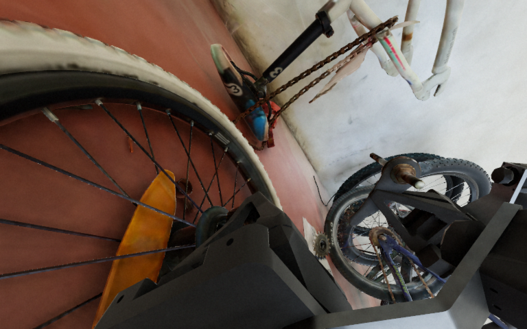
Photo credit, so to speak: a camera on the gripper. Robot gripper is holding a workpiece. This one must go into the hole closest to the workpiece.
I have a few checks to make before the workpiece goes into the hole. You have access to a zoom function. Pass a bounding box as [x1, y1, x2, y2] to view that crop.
[160, 170, 280, 290]
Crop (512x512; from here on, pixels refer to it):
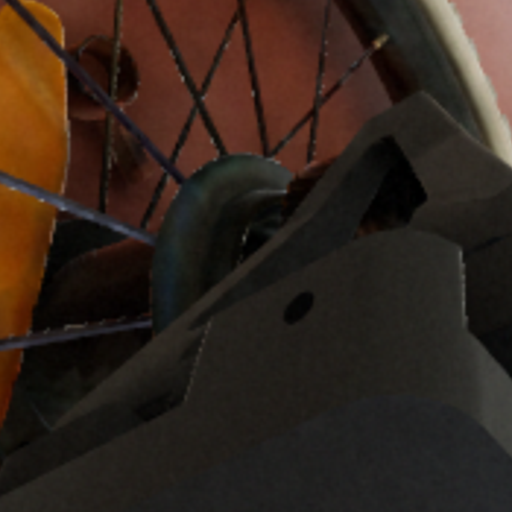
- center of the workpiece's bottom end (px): (318, 220)
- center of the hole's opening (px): (301, 284)
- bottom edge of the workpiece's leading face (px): (329, 277)
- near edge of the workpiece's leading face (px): (277, 231)
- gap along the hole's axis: 3.8 mm
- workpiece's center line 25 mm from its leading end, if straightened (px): (418, 187)
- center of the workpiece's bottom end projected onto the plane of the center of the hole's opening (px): (303, 225)

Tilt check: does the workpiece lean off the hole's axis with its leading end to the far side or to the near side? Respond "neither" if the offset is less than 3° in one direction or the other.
far side

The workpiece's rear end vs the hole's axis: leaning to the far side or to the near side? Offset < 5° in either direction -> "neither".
near side

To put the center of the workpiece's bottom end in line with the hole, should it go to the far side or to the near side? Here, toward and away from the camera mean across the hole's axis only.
near side

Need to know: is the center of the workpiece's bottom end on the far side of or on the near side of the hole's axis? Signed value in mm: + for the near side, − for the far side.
-5.2

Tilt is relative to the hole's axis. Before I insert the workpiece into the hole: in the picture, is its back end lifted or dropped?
Dropped
